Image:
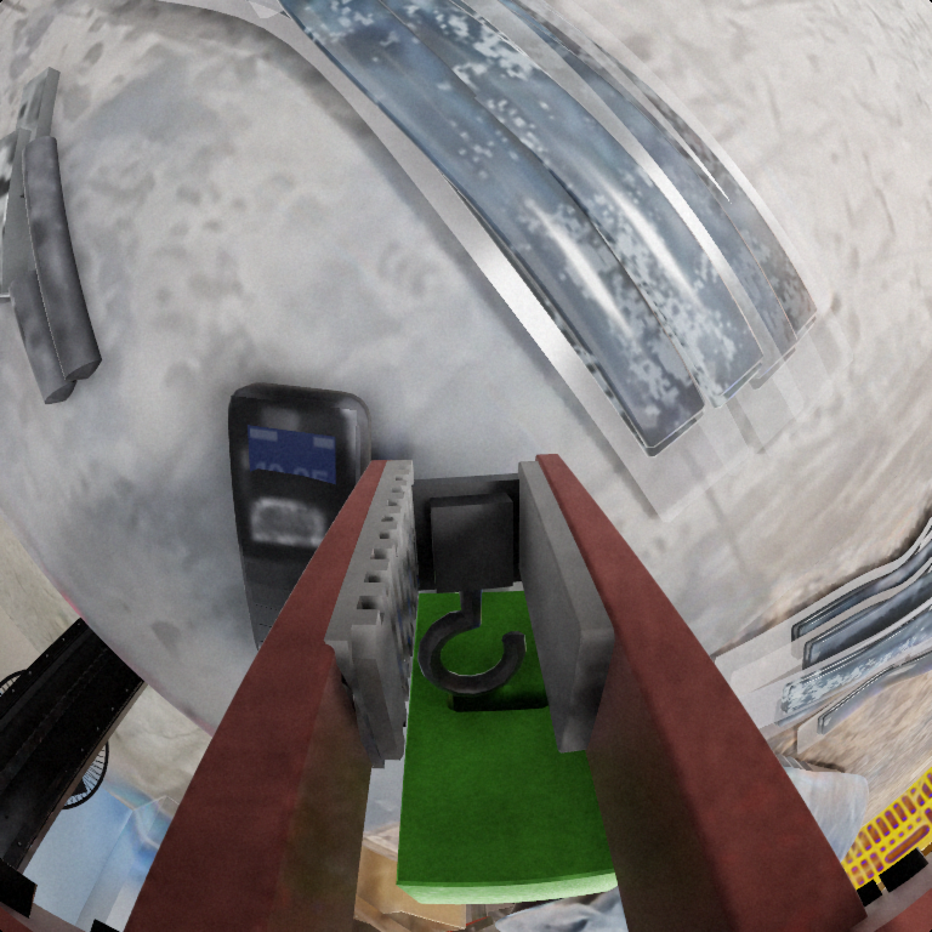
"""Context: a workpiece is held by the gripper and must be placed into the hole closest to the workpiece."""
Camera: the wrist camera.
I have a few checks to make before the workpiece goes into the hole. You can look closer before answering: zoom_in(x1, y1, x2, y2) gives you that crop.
zoom_in(350, 450, 690, 790)
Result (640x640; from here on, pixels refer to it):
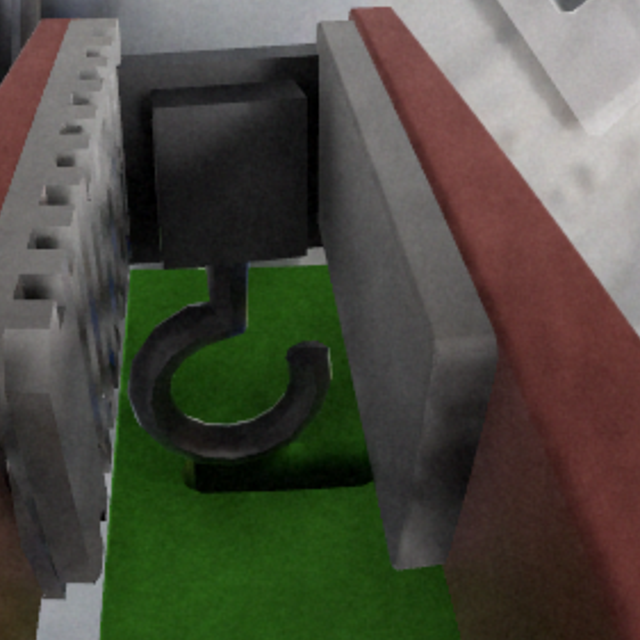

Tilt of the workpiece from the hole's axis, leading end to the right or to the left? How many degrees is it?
1° right

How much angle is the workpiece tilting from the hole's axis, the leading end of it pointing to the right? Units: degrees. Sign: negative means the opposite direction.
1

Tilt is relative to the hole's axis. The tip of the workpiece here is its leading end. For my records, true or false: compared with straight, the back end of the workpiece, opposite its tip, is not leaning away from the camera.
False

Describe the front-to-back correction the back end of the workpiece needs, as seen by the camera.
Leaning toward the camera

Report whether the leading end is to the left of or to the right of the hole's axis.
left

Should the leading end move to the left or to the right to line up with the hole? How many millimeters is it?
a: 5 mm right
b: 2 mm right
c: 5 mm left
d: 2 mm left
a

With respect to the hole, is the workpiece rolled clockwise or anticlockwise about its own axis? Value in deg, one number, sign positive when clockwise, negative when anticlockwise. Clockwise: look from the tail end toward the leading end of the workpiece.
-7

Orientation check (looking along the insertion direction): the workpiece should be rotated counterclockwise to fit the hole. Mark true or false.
False

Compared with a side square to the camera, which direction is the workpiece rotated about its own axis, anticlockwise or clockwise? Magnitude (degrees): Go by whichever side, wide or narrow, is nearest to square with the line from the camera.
7° anticlockwise

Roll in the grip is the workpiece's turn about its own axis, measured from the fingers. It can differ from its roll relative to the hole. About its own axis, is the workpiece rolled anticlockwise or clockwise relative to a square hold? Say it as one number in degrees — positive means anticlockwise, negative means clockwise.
6

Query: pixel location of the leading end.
(233, 460)

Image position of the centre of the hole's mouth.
(281, 466)

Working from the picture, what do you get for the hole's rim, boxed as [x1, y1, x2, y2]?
[183, 439, 381, 492]

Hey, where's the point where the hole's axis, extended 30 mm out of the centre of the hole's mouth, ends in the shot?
(291, 275)

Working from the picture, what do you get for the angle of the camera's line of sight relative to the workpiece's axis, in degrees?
48

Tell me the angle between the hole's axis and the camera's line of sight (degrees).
31

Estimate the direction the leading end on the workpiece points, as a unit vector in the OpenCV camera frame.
[0.03, 0.97, 0.23]

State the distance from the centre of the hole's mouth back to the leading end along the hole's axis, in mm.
2

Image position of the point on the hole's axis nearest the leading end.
(281, 458)

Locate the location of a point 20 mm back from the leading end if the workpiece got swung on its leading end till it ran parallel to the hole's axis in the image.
(231, 342)

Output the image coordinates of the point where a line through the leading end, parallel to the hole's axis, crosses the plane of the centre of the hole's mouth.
(233, 468)
